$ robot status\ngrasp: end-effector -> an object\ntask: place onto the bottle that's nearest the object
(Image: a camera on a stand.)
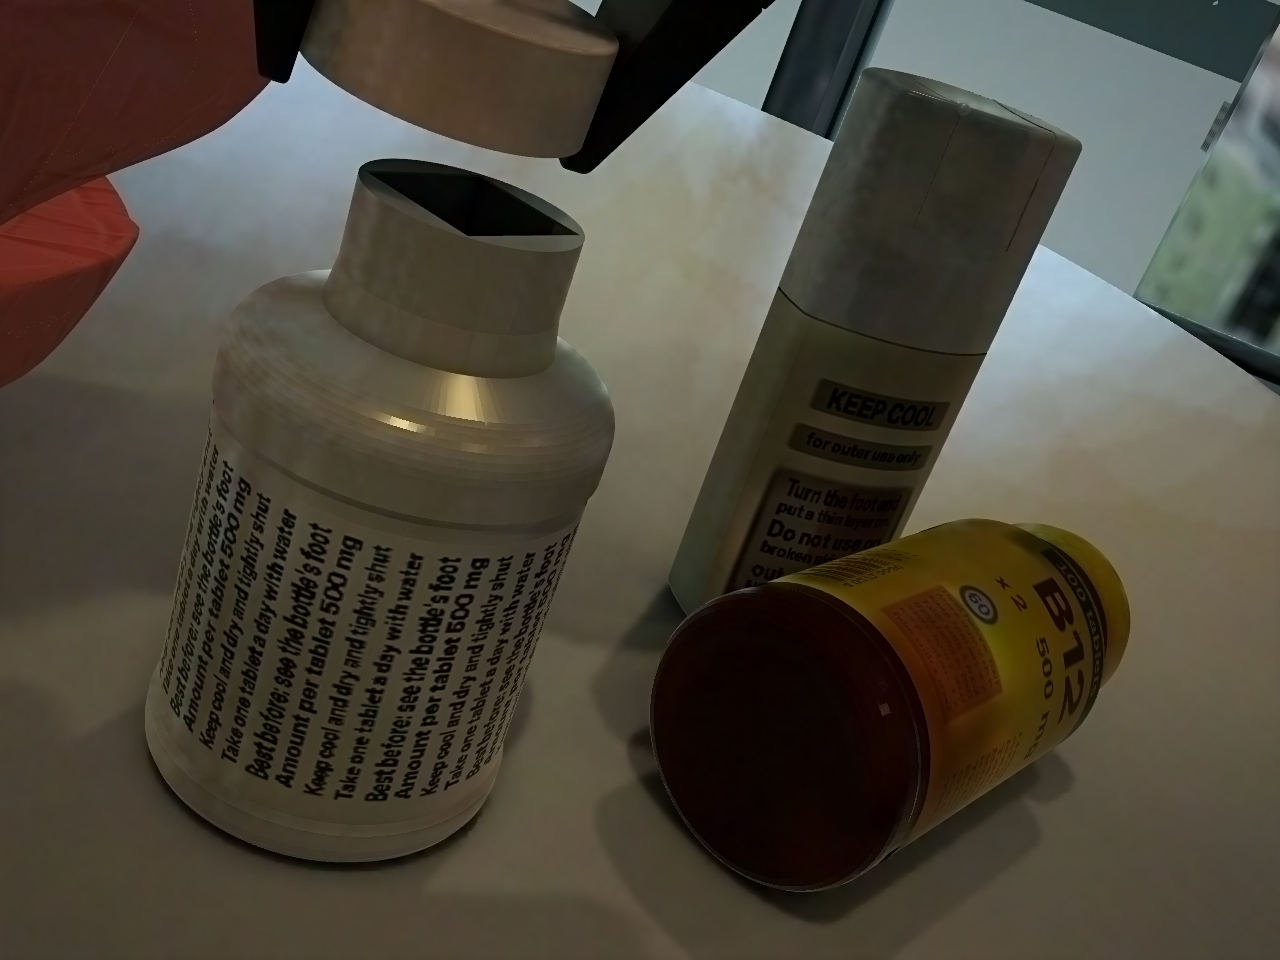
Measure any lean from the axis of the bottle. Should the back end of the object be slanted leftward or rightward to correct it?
It should be slanted leftward.
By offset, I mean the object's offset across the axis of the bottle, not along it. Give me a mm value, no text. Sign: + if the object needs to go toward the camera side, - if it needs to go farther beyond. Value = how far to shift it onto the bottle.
7
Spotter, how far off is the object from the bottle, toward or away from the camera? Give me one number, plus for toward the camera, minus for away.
-7 mm
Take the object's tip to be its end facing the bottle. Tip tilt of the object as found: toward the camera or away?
As found, the tip is tilted 3° away from the camera.
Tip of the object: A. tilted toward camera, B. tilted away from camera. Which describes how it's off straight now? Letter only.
B
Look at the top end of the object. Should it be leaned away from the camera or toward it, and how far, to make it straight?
Away from the camera, 3 degrees
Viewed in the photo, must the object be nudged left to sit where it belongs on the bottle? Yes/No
No
